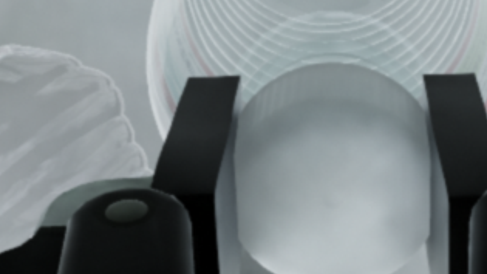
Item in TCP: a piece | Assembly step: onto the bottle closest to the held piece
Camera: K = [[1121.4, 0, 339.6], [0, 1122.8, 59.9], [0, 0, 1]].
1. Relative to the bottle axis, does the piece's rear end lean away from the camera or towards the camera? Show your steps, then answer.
If it were straight, the piece would be seen about 22° from end-on
It's seen about 27° from end-on
Its rear end leans 27 - 22 = 5° away from the camera, so its leading end points towards the camera
So: away
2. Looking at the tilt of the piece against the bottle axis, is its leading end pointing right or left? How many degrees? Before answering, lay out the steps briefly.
Leading end at (333, 158)
10 mm back along its center line: (332, 194)
If it were straight, that would be at (334, 189)
The difference has a component of 1.9 px left
At about 8.02 px/mm, that's 1.9 / 8.02 = 0.2 mm
Its rear end leans asin(0.2 / 10) = 1° that way, so its leading end points right
So: 1 degree right
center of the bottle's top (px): (332, 138)
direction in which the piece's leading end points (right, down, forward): [0.00, -0.37, 0.93]
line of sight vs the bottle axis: 21 degrees
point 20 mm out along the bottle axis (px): (335, 198)
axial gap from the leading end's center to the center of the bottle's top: 6.6 mm
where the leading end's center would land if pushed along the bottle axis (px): (332, 140)
